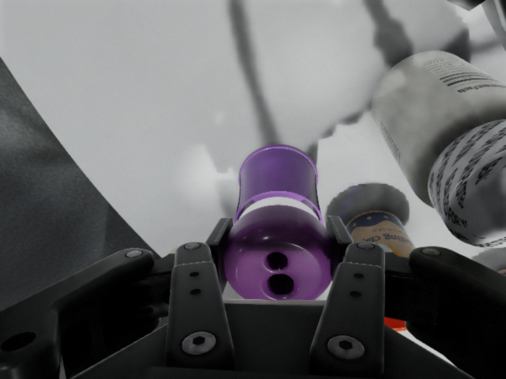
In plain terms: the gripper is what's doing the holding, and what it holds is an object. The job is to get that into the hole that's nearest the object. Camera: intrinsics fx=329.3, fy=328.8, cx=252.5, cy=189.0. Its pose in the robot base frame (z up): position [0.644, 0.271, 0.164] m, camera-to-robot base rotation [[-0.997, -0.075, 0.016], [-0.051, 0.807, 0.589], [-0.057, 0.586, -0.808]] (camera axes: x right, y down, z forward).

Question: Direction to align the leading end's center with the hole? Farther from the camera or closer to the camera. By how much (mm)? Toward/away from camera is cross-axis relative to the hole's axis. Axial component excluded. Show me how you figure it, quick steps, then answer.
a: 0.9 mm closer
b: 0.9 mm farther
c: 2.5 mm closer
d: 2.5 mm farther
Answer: Leading end at (278, 234), hole at (278, 226)
Gap along the axis ≈ 8.2 mm
Pushed straight in, it lands at (278, 222)
Its miss has a component of 3.9 px closer to the camera
Scale that way ≈ 1.53 px/mm
Offset = 3.9 / 1.53 = 2.5 mm
Answer: d
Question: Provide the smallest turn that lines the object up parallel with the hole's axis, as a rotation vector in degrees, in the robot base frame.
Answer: [-8, -1, 0]
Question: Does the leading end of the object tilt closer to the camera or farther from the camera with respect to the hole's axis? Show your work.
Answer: Leading end at (278, 234)
20 mm back along its center line: (278, 262)
If it were straight, that would be at (278, 267)
The difference has a component of 4.8 px closer to the camera
At about 1.63 px/mm, that's 4.8 / 1.63 = 2.9 mm
Its back end leans asin(2.9 / 20) = 8° that way, so its leading end points farther from the camera
Answer: Farther
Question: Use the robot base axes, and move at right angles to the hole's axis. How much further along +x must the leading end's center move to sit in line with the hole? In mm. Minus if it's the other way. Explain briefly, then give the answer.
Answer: Move right ≈ -0.1 mm, along [-0.99, -0.10, 0.00]
Move farther from the camera ≈ 2.5 mm, along [-0.10, 0.99, 0.00]
x: -0.1 × -0.99 + 2.5 × -0.1 = -0.2 mm
Answer: -0.2
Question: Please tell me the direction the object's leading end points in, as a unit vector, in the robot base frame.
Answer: [-0.02, 0.15, -0.99]
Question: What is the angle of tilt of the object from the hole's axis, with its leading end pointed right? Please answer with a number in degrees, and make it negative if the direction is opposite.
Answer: 0
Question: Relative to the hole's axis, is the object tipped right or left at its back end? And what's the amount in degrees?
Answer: 0°
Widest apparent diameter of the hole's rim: 84 px
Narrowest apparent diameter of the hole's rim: 62 px
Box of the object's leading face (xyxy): [236, 196, 321, 267]
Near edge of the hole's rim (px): (277, 192)
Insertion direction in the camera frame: [0.06, -0.59, 0.81]
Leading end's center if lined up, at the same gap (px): (278, 238)
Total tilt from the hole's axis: 9°
